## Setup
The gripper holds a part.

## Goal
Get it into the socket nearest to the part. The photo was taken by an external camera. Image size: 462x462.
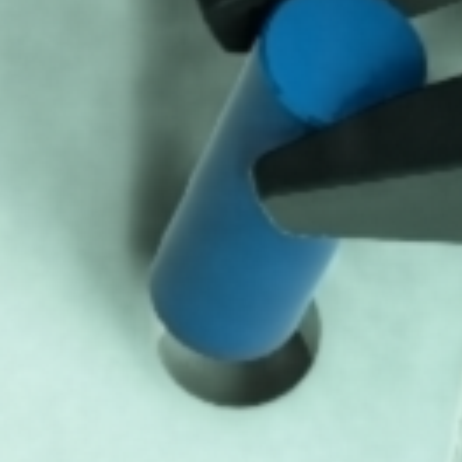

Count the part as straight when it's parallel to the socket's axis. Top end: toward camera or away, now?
away
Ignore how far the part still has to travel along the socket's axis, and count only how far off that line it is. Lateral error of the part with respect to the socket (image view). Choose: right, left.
Left
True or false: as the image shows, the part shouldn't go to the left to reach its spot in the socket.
True
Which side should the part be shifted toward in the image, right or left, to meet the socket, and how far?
Right, 1.5 mm
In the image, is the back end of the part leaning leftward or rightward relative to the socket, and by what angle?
Rightward, 10°
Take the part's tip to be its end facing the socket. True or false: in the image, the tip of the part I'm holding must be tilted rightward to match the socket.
True
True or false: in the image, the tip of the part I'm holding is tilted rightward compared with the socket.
False
